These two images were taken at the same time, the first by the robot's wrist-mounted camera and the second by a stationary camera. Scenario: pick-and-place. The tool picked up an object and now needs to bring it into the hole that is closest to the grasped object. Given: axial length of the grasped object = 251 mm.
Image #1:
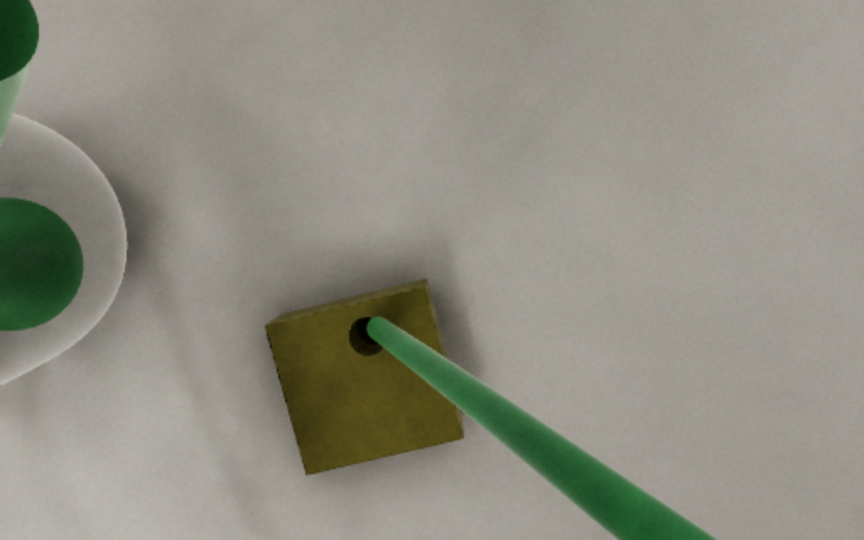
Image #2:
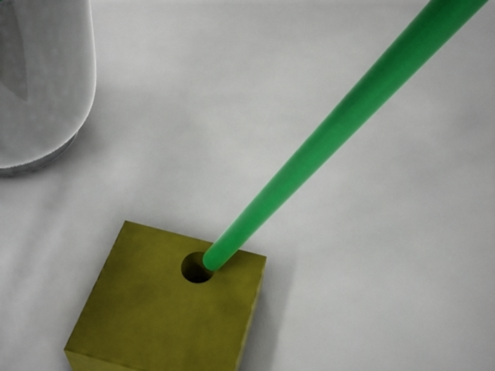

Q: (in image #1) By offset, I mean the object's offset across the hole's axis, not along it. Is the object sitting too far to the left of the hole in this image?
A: No
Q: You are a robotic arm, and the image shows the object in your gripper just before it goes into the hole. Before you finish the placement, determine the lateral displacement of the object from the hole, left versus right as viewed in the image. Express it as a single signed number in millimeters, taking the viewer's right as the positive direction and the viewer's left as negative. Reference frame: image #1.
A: +3.9 mm
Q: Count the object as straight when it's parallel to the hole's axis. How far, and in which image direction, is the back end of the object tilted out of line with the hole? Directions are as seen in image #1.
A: 20.5° to the right
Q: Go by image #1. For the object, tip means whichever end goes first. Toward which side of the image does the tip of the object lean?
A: Left
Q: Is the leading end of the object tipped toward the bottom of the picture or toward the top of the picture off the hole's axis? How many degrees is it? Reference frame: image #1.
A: 0.5° up
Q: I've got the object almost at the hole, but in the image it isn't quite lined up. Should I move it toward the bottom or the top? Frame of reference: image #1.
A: bottom
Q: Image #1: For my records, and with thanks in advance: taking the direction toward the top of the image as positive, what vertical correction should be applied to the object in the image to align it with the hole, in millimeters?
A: -3.5 mm
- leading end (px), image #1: [377, 328]
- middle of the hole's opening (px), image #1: [367, 336]
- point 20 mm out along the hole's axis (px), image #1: [359, 349]
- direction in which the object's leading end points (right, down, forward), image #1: [-0.33, -0.11, 0.94]
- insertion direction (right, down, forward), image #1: [0.03, -0.10, 0.99]
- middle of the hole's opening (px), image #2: [198, 267]
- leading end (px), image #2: [212, 260]
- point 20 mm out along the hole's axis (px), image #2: [198, 237]
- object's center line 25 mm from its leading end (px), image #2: [236, 235]
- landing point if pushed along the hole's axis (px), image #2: [212, 264]
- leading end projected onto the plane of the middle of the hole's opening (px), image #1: [378, 326]
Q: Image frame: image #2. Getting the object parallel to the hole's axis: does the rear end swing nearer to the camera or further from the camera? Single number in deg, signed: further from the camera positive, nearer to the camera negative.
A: +11.3
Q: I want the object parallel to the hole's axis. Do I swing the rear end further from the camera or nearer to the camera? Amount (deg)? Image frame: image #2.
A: 11.3° further
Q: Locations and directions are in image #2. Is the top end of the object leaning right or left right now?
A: Right
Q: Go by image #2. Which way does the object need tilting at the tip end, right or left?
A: Right
